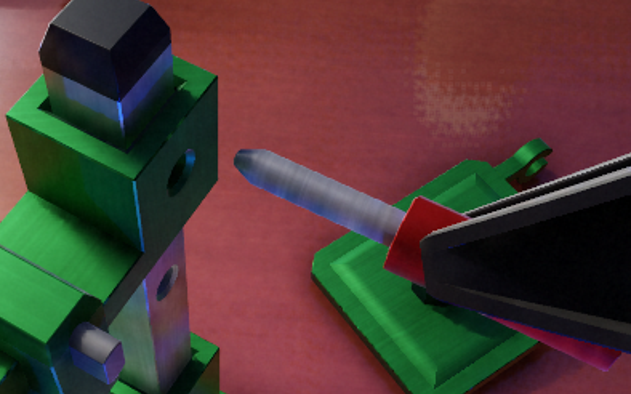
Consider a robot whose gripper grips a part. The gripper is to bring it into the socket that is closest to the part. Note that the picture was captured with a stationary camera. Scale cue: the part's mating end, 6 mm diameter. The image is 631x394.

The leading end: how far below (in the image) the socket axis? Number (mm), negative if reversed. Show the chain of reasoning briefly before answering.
Leading end at (236, 156), socket at (179, 172)
Gap along the axis ≈ 7.1 mm
Pushed straight in, it lands at (198, 138)
Its miss has a component of 39.3 px toward the top of the picture
Scale that way ≈ 6.16 px/mm
Offset = 39.3 / 6.16 = 6.4 mm
Answer: -6.4
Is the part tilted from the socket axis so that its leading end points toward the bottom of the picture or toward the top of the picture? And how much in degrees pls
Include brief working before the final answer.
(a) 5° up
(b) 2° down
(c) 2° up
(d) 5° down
Leading end at (236, 156)
20 mm back along its center line: (348, 207)
If it were straight, that would be at (346, 210)
The difference has a component of 3.7 px toward the top of the picture
At about 6.43 px/mm, that's 3.7 / 6.43 = 0.6 mm
Its tail end leans asin(0.6 / 20) = 2° that way, so its leading end points toward the bottom of the picture
Answer: b
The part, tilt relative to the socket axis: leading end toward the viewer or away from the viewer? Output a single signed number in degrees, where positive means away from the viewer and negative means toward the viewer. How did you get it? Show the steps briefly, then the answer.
Leading end at (236, 156)
20 mm back along its center line: (348, 207)
If it were straight, that would be at (346, 210)
The difference has a component of 0.7 px away from the viewer
At about 1.1 px/mm, that's 0.7 / 1.1 = 0.6 mm
Its tail end leans asin(0.6 / 20) = 2° that way, so its leading end points toward the viewer
Answer: -2
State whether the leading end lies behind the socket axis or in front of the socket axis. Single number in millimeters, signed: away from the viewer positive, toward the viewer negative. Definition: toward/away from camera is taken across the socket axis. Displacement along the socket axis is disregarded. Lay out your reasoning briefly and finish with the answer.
Leading end at (236, 156), socket at (179, 172)
Gap along the axis ≈ 7.1 mm
Pushed straight in, it lands at (198, 138)
Its miss has a component of 2.2 px away from the viewer
Scale that way ≈ 2.07 px/mm
Offset = 2.2 / 2.07 = 1.1 mm
Answer: 1.1
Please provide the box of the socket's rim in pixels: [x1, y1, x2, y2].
[168, 153, 191, 191]
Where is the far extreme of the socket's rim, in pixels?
(186, 175)
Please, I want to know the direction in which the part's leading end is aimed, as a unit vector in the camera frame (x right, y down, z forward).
[-0.88, -0.43, 0.22]
